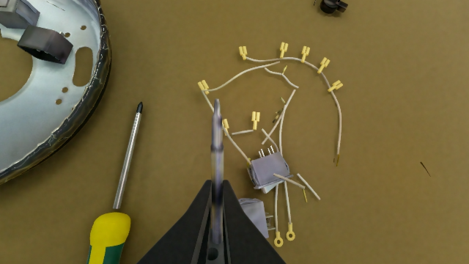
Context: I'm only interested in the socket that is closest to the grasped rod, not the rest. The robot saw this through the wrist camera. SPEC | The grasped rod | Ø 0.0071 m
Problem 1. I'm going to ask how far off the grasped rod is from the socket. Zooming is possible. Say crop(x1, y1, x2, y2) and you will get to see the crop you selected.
crop(160, 164, 260, 264)
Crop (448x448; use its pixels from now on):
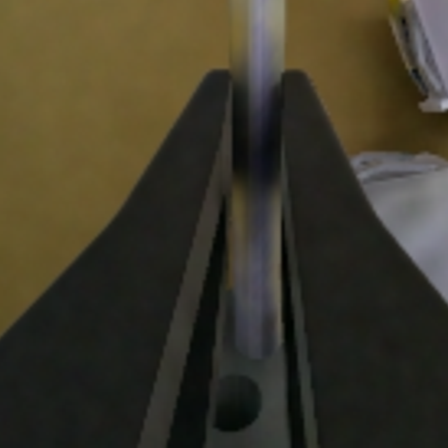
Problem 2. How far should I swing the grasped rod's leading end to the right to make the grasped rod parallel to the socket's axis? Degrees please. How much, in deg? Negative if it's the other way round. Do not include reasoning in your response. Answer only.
-0.9
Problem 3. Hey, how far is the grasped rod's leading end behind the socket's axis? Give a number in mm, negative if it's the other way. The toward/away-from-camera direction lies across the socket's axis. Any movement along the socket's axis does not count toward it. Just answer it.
9
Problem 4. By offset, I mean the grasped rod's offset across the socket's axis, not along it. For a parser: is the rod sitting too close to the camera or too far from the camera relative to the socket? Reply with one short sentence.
It is too far from the camera.
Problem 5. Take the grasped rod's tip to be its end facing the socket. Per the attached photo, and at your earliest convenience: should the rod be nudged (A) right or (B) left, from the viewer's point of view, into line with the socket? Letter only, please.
B
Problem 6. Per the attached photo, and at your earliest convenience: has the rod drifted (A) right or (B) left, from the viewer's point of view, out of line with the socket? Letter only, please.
A
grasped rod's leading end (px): (258, 341)
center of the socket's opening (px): (232, 402)
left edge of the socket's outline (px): (202, 404)
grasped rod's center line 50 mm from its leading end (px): (257, 52)
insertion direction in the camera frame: [-0.04, 0.94, 0.34]
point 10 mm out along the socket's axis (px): (232, 349)
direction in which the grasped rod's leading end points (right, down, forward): [-0.03, 0.94, 0.34]
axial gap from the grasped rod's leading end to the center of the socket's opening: 0 mm
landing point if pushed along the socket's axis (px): (258, 343)
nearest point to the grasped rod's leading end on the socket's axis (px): (232, 400)
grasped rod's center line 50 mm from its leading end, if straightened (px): (263, 54)
